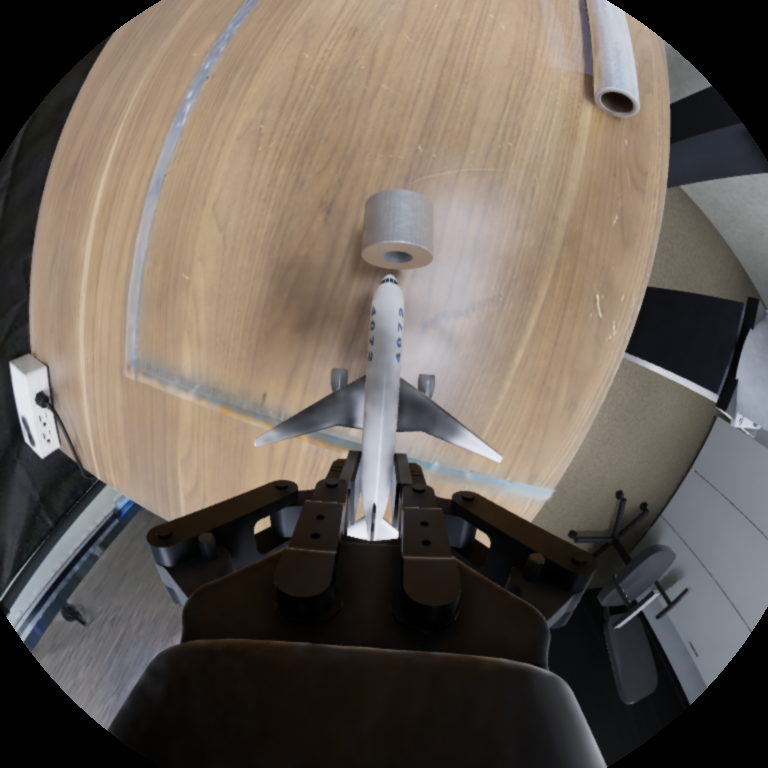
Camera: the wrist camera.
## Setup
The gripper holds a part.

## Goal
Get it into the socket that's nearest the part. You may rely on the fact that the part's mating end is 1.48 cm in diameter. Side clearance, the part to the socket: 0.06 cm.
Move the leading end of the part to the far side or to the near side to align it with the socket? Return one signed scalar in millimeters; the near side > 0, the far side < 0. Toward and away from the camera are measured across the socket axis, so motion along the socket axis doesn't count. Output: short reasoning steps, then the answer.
Leading end at [390, 274], socket at [397, 257]
Gap along the axis ≈ 10.0 mm
Pushed straight in, it lands at [391, 256]
Its miss has a component of 0.6 px to the near side
Scale that way ≈ 0.73 px/mm
Offset = 0.6 / 0.73 = 0.8 mm
=> -0.8
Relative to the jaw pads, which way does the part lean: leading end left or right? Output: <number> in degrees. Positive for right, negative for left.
+1
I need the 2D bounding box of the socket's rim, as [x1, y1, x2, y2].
[381, 251, 412, 262]
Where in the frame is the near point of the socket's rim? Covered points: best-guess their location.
[397, 251]
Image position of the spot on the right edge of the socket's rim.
[412, 258]
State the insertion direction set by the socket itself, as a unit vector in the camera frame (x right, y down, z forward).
[0.06, -1.00, -0.02]
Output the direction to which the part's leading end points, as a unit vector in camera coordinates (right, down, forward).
[0.07, -1.00, -0.01]
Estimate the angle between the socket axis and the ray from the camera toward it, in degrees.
67°
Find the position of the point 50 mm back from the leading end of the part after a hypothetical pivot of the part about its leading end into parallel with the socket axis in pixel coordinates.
[384, 372]
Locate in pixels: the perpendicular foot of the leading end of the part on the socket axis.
[396, 275]
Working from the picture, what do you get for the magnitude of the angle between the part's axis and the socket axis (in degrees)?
1°
